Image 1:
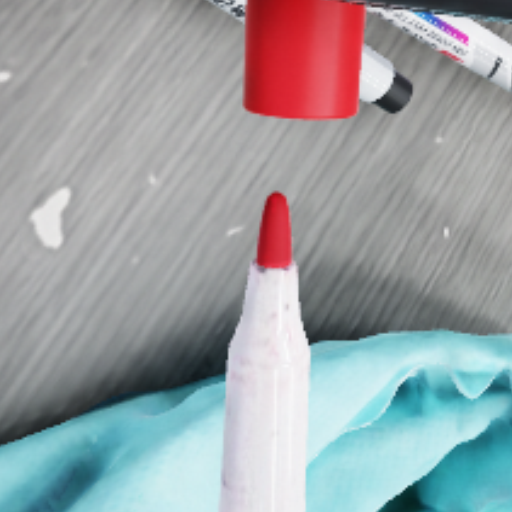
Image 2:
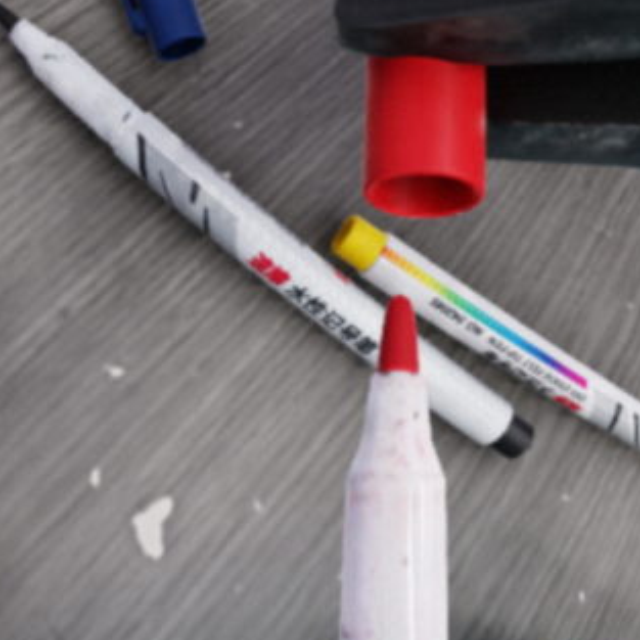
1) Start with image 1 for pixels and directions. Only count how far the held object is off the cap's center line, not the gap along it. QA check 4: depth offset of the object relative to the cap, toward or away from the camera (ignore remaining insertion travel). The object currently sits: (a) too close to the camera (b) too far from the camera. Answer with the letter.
b
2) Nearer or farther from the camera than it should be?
farther
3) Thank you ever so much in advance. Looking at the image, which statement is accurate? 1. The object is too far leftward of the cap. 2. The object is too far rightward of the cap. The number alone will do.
1
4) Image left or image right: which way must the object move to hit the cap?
Image right
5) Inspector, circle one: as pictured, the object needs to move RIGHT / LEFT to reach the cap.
Right
